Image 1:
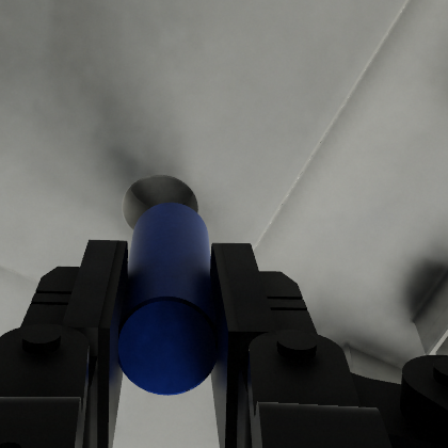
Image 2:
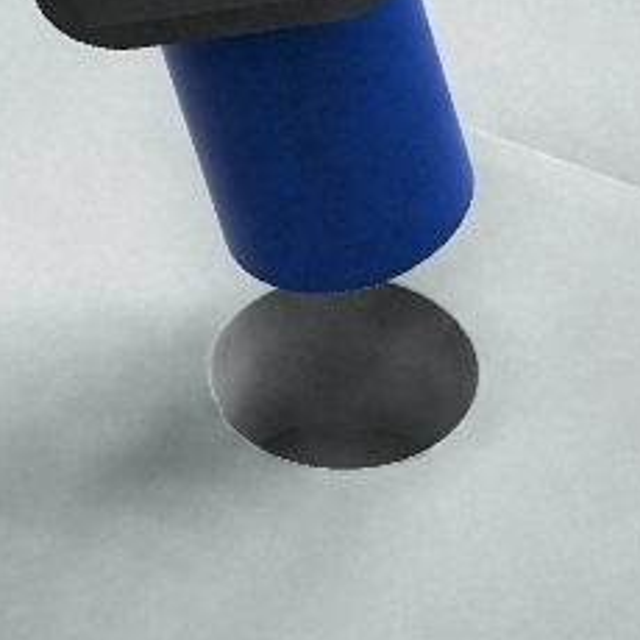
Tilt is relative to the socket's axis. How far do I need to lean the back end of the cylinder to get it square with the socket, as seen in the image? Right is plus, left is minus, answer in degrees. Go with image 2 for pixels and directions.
14°

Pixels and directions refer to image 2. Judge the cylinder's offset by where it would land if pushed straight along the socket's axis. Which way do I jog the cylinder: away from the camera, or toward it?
toward

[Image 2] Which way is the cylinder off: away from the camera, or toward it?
away

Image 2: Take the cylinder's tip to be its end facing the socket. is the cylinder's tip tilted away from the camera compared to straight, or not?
no

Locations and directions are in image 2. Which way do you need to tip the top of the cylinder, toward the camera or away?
toward
